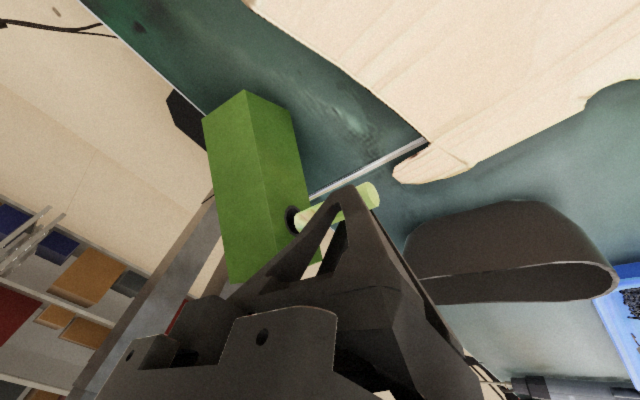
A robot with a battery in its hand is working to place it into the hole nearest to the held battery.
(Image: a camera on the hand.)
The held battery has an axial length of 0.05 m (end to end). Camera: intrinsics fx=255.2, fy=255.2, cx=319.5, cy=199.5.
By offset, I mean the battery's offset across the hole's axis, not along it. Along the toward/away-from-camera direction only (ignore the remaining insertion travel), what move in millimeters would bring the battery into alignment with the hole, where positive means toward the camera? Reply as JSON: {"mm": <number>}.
{"mm": -6}
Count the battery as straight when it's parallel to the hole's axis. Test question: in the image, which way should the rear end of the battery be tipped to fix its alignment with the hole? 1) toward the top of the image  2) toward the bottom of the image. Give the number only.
2
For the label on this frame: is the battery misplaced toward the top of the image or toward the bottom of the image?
Bottom
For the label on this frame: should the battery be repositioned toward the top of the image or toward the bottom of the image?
Top
